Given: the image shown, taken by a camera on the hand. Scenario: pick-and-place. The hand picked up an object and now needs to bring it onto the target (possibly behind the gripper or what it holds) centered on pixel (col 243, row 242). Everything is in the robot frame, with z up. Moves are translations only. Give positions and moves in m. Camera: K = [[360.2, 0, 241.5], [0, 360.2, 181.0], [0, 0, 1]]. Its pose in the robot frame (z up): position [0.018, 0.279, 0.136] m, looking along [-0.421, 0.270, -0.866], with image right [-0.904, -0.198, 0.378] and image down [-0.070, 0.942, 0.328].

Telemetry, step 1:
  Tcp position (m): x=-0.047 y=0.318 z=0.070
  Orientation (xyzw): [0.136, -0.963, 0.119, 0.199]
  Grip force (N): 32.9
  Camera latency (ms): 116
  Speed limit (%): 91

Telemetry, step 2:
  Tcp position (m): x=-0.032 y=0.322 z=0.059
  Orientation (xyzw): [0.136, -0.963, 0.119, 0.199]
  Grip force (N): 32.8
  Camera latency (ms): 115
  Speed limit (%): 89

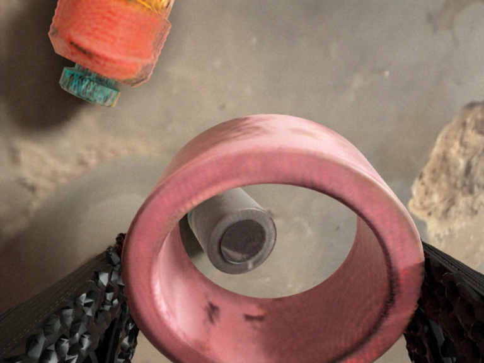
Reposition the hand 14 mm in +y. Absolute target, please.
x=-0.032 y=0.336 z=0.059
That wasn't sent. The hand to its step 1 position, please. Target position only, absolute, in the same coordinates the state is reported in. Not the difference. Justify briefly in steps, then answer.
Now at x=-0.032 y=0.322 z=0.059
Move by x=-0.015 y=-0.004 z=0.011
x: -0.032 - 0.015 = -0.047
y: 0.322 - 0.004 = 0.318
z: 0.059 + 0.011 = 0.070
=> x=-0.047 y=0.318 z=0.070
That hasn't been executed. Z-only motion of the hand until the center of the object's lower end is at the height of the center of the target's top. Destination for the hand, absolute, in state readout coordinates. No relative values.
x=-0.032 y=0.322 z=0.040
